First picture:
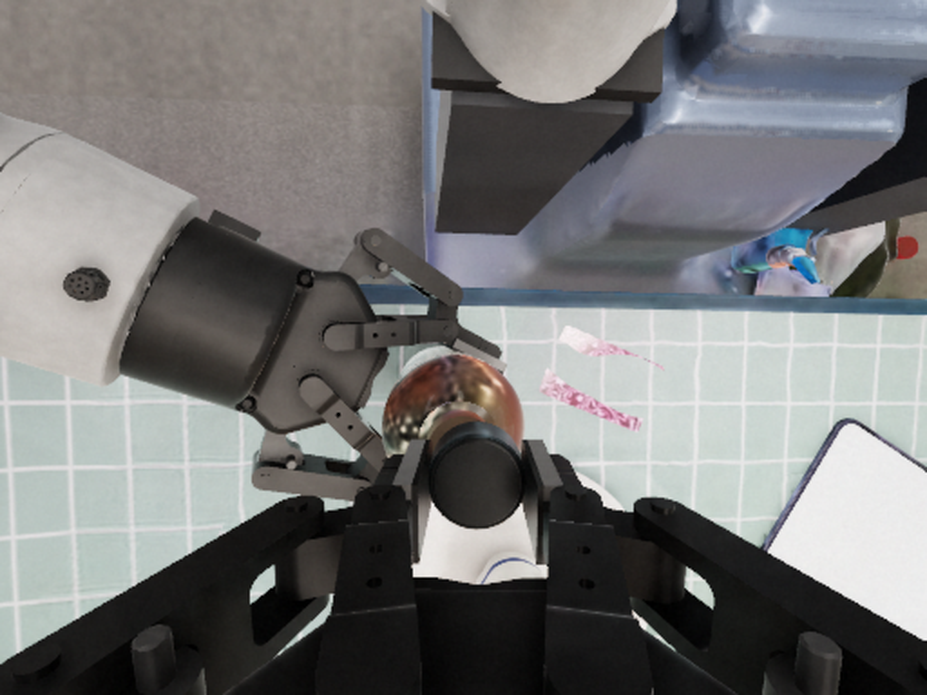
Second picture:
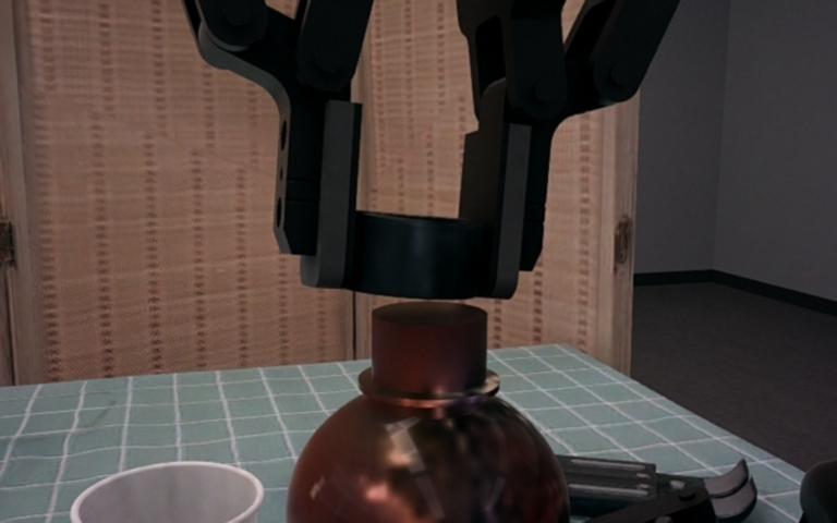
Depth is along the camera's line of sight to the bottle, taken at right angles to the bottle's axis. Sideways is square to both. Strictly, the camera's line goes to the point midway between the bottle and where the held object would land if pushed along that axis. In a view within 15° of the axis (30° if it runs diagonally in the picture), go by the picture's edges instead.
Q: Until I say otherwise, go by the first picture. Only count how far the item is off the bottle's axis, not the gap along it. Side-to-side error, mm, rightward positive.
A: 3 mm
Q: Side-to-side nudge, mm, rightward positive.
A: -3 mm
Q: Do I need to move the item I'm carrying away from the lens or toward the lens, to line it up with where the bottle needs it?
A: I need to move it toward the lens.
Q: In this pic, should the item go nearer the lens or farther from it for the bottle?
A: Nearer
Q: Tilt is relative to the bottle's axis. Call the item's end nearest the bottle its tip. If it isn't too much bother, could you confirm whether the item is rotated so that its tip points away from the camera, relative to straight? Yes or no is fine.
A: No
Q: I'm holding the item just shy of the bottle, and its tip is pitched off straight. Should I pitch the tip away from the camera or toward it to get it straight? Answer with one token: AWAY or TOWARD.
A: AWAY
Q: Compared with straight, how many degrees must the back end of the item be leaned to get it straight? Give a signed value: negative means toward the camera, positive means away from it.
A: -2°
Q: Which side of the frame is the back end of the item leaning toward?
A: Left
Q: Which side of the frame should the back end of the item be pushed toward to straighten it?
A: Right
